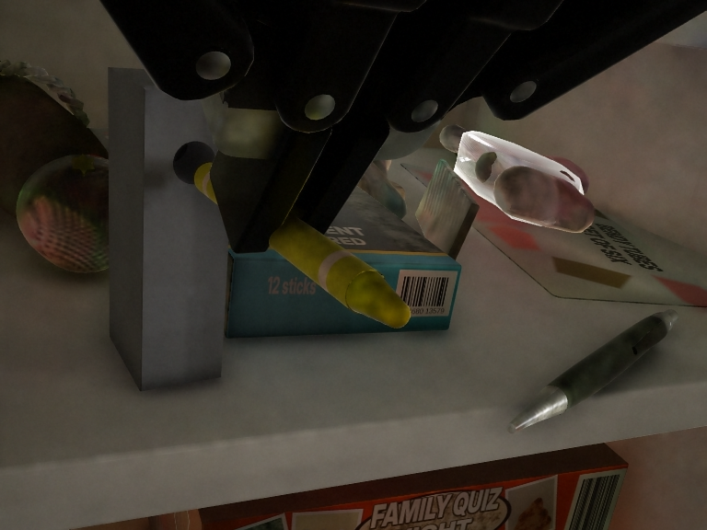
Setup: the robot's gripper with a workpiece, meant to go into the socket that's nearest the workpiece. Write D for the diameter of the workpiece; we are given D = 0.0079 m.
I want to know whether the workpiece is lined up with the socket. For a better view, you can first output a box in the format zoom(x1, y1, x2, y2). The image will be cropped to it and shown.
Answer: zoom(120, 110, 220, 210)
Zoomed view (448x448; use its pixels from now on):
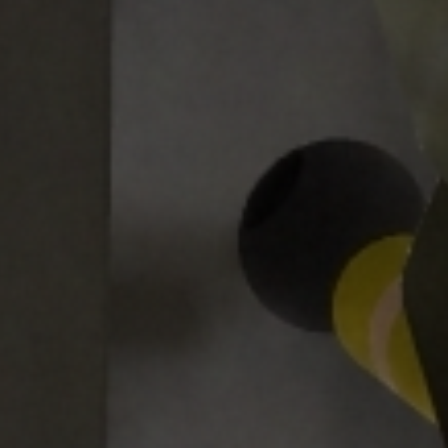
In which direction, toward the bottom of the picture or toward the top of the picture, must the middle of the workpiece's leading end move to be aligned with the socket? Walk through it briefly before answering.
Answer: Leading end at [390, 296], socket at [335, 237]
Gap along the axis ≈ 6.8 mm
Pushed straight in, it lands at [348, 264]
Its miss has a component of 29.5 px toward the bottom of the picture
Scale that way ≈ 17.31 px/mm
Offset = 29.5 / 17.31 = 1.7 mm
=> Up
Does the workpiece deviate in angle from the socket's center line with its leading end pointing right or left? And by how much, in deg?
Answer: 0°
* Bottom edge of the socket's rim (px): [344, 333]
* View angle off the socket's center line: 24°
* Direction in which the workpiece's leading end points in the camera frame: [-0.51, -0.35, 0.79]
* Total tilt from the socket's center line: 0°
